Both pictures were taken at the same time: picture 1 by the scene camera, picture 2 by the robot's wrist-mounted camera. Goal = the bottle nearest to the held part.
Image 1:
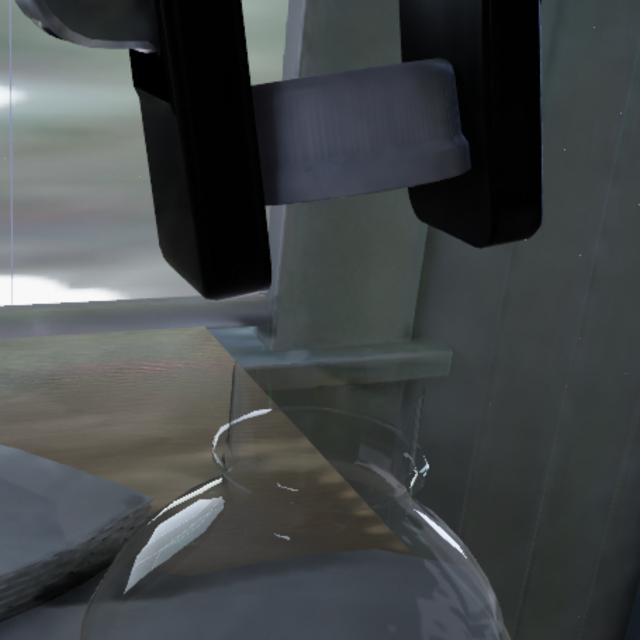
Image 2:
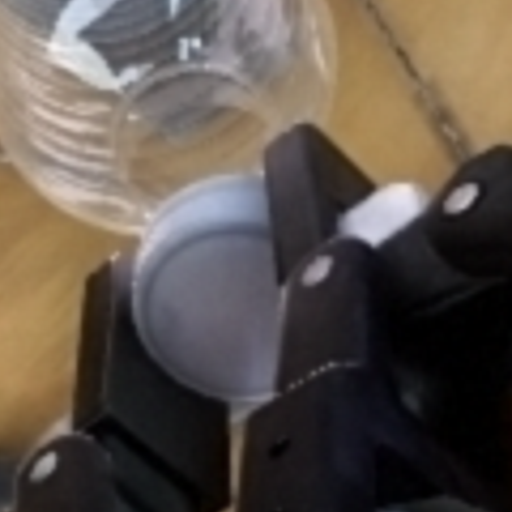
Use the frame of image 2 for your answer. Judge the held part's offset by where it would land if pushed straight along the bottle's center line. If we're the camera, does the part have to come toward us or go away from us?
toward us
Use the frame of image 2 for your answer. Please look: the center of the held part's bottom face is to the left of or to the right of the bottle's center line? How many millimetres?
Left, 0.9 mm
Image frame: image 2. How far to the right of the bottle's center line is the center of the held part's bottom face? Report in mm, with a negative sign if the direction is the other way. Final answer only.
-0.9
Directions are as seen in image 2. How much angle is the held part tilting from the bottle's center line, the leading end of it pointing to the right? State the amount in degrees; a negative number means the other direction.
14
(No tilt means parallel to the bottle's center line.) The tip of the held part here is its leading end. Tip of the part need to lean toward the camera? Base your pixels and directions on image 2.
Yes
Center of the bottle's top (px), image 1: x=321, y=447
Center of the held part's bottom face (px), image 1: x=344, y=185
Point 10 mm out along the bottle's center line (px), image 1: x=330, y=374
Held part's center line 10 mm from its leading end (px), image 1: x=333, y=94
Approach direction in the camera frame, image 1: [-0.09, 0.91, 0.41]
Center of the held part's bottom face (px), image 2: x=245, y=271
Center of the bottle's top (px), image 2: x=197, y=150
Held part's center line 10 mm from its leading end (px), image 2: x=240, y=305
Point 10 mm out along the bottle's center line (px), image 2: x=210, y=179
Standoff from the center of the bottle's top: 33.9 mm
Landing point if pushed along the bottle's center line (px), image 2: x=196, y=163
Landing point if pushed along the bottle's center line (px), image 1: x=314, y=453
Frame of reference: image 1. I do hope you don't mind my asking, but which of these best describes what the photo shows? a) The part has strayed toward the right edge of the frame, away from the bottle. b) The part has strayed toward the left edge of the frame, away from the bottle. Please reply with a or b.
b
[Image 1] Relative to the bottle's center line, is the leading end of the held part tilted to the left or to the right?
Right
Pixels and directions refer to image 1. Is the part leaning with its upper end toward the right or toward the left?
Its upper end is leaning toward the left.
